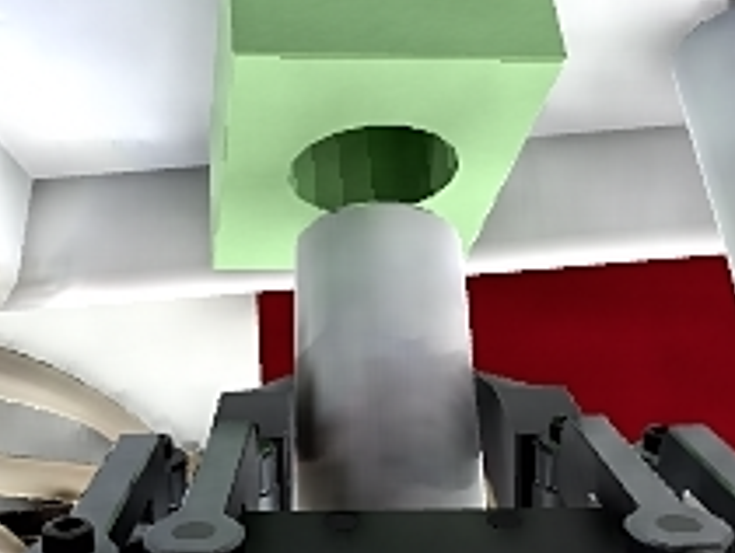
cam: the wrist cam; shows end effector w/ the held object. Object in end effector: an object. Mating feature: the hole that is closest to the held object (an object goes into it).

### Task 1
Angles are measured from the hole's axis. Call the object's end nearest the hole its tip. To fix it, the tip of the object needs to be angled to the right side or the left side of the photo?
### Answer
It needs to be angled to the left side.
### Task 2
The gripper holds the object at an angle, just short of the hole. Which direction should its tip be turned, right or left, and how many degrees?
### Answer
Left, 3 degrees
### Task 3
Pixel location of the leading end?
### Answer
(377, 237)
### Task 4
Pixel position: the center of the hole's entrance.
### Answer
(373, 172)
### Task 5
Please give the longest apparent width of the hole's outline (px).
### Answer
173 px
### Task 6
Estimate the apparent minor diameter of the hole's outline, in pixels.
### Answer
88 px
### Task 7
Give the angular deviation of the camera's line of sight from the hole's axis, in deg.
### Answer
59 degrees
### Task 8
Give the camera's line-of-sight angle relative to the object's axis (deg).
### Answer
62 degrees
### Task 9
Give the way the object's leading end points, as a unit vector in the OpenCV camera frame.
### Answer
[-0.01, -0.85, 0.53]
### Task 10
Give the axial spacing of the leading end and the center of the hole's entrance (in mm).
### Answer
15 mm
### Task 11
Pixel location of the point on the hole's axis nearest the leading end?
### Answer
(380, 233)
